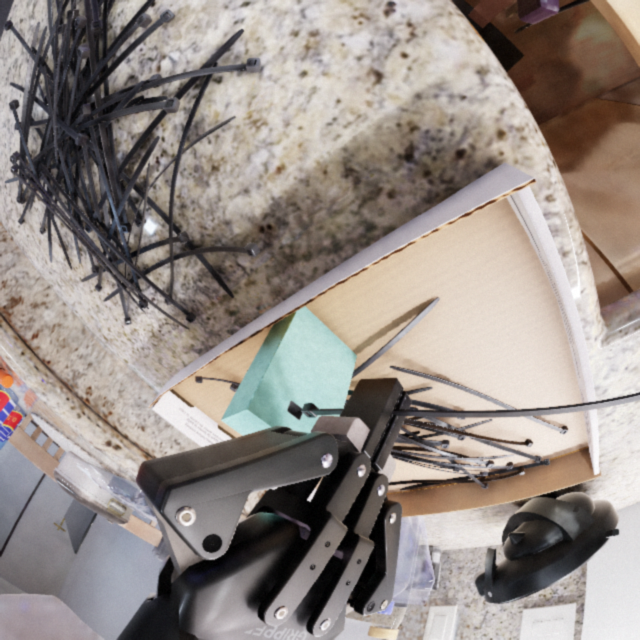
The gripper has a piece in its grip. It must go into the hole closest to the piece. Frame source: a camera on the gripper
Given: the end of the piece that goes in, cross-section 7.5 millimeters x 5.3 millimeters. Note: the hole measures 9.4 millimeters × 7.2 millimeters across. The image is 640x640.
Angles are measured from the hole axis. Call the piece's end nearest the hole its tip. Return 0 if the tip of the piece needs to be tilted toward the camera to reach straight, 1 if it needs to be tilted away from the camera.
0
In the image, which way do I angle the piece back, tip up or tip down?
Tip down
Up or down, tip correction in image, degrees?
Down 13.8°
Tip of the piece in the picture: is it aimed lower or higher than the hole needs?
higher
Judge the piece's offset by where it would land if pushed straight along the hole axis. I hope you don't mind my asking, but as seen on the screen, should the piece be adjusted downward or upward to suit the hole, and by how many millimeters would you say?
Upward, 2.1 mm
